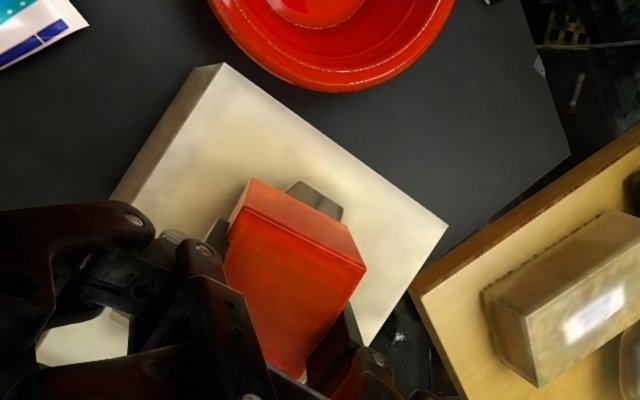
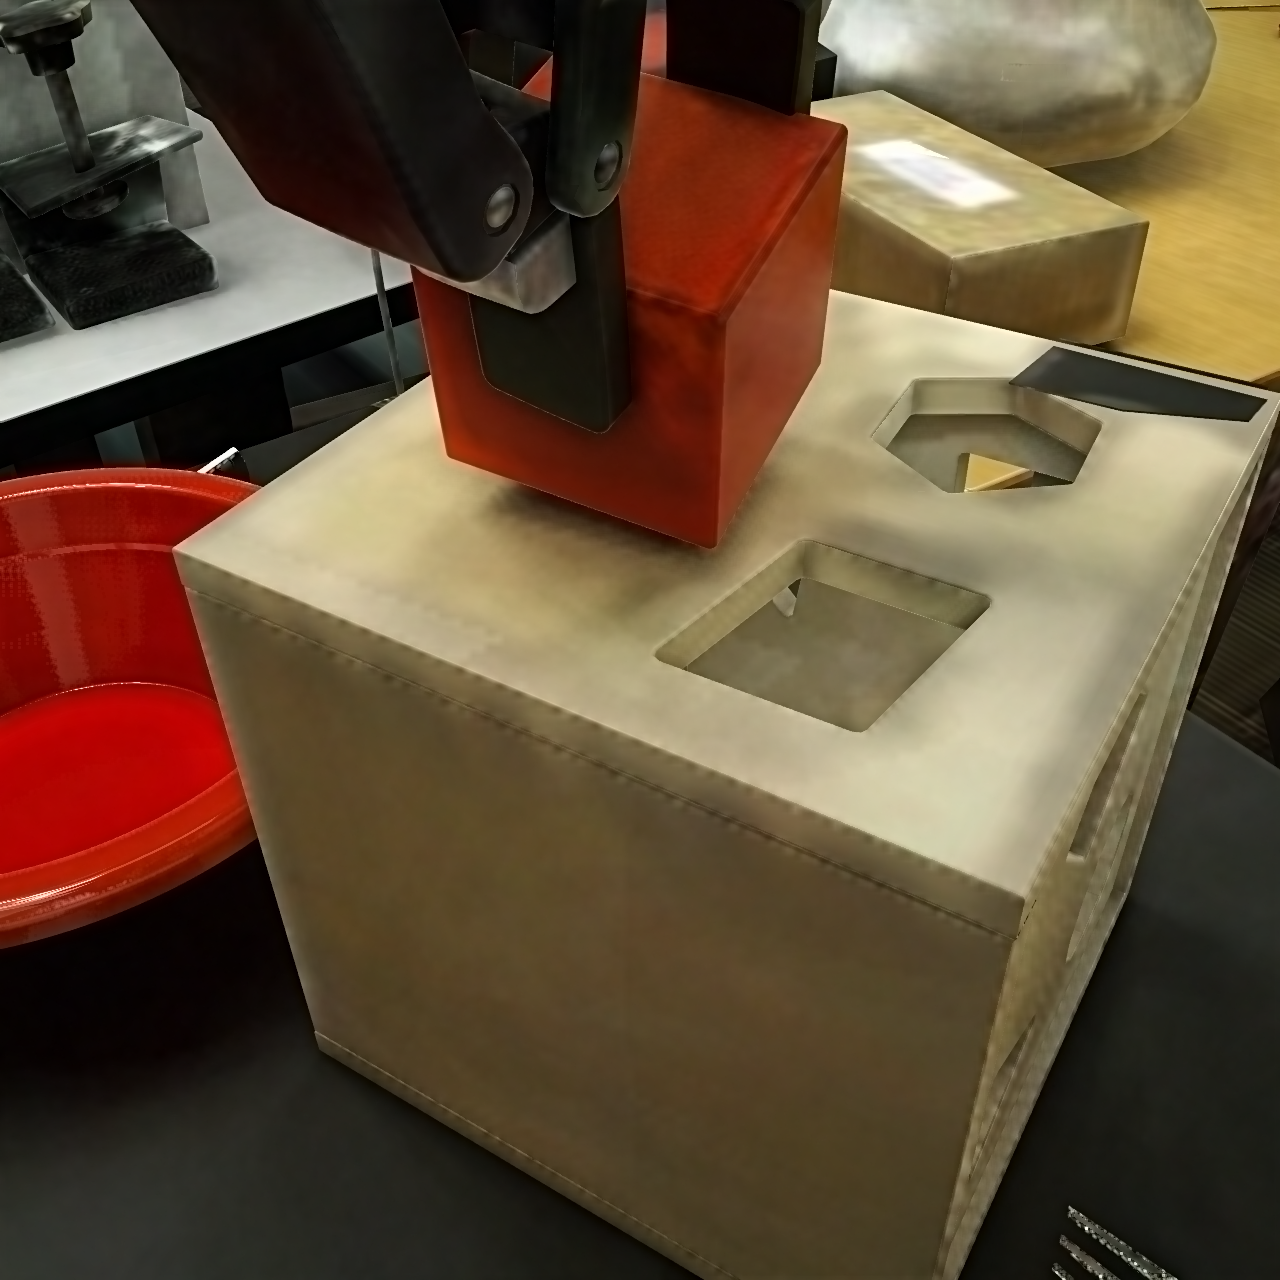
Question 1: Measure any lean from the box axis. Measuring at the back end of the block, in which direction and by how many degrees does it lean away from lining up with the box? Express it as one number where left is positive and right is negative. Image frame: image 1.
+15°
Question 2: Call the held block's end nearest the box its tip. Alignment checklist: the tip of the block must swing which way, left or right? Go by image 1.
left
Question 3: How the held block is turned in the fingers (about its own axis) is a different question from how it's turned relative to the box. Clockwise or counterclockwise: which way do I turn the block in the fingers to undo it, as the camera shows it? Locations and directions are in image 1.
clockwise
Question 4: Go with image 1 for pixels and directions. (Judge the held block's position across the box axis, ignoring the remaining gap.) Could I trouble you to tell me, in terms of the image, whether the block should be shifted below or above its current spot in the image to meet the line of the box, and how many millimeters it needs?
Below, 21.3 mm
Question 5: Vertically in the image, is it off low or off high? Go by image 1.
High
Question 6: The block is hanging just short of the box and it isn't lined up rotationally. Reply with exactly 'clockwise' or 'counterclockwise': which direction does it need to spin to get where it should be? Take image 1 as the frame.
clockwise
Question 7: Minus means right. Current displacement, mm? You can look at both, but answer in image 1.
-0.8 mm
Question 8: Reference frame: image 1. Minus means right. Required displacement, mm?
0.8 mm
